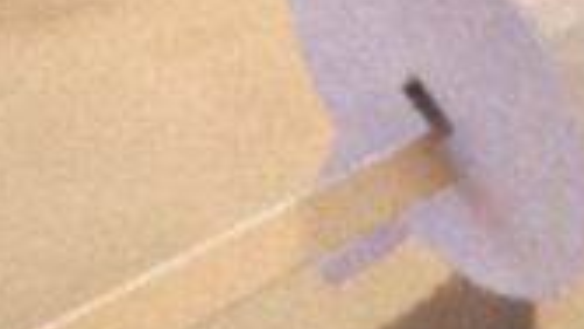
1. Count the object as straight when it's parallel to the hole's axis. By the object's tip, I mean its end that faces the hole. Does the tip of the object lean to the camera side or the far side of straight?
It leans to the far side, by 8°.
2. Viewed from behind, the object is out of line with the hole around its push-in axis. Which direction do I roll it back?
Counterclockwise
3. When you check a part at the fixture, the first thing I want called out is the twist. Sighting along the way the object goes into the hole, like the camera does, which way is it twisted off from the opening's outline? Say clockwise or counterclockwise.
clockwise
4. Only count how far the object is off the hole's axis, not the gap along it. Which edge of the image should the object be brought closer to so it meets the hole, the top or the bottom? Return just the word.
top
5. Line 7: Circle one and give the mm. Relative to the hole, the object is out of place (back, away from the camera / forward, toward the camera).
Back, away from the camera, 2.7 mm
